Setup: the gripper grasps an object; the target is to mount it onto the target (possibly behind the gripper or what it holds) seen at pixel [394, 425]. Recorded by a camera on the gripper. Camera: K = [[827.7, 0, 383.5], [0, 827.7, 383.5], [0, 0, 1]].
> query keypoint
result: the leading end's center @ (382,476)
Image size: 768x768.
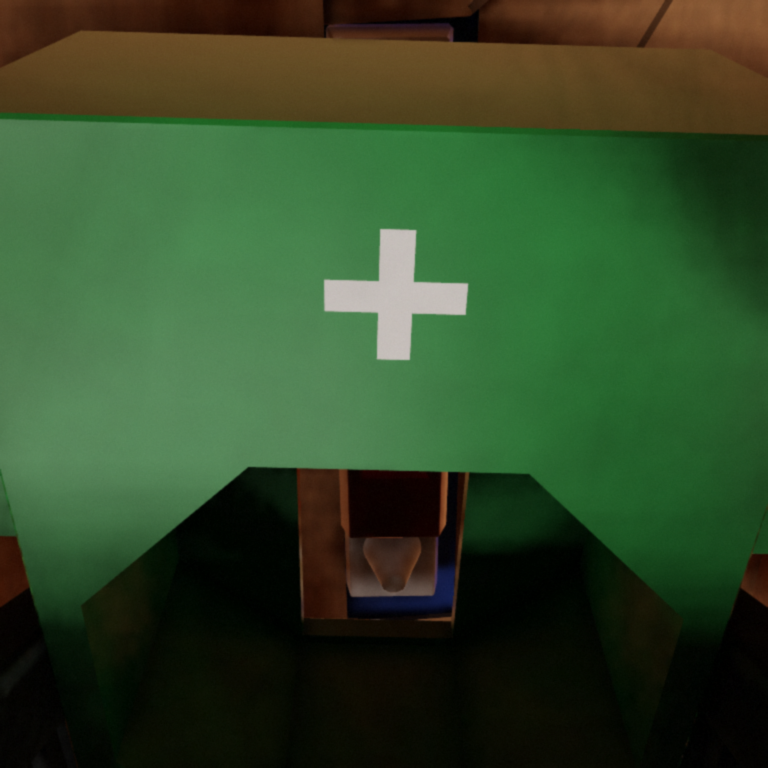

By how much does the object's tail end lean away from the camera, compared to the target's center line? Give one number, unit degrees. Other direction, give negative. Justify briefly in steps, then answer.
If it were straight, the object would be seen about 35° from end-on
It's seen about 37° from end-on
Its tail end leans 37 - 35 = 2° further from the camera, so its leading end points nearer to the camera
Final answer: 2
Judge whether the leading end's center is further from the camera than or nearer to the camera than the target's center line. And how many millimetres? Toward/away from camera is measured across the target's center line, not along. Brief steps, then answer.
Leading end at (382,476), target at (394,425)
Gap along the axis ≈ 18.4 mm
Pushed straight on, it lands at (380,402)
Its miss has a component of 23.0 px nearer to the camera
Scale that way ≈ 6.04 px/mm
Offset = 23.0 / 6.04 = 3.8 mm
Final answer: 3.8 mm nearer
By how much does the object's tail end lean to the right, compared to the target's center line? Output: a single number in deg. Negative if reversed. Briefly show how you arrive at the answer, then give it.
Leading end at (382,476)
30 mm back along its center line: (380,677)
If it were straight, that would be at (386,666)
The difference has a component of 6.2 px to the left
At about 10.99 px/mm, that's 6.2 / 10.99 = 0.6 mm
Its tail end leans asin(0.6 / 30) = 1° that way, so its leading end points to the right
Final answer: -1
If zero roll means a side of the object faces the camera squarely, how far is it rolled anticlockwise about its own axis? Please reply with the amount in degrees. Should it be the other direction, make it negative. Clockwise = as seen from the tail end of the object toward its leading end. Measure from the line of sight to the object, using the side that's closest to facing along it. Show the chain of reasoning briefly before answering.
Across its leading end, its midline runs from (144,471) to (618,482)
Square to the camera, that would run from (145,474) to (618,479)
So it's rolled about 1° clockwise
Final answer: -1
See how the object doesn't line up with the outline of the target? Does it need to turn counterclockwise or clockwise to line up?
counterclockwise
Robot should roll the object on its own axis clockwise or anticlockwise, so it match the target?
anticlockwise
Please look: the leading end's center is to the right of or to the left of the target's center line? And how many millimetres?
1.9 mm left
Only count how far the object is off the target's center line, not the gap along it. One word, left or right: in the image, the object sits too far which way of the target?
left
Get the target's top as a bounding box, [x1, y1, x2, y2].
[337, 288, 452, 541]
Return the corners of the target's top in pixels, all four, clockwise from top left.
(337,289), (452,288), (443,540), (345,541)
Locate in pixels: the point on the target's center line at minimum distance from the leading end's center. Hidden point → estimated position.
(398,501)
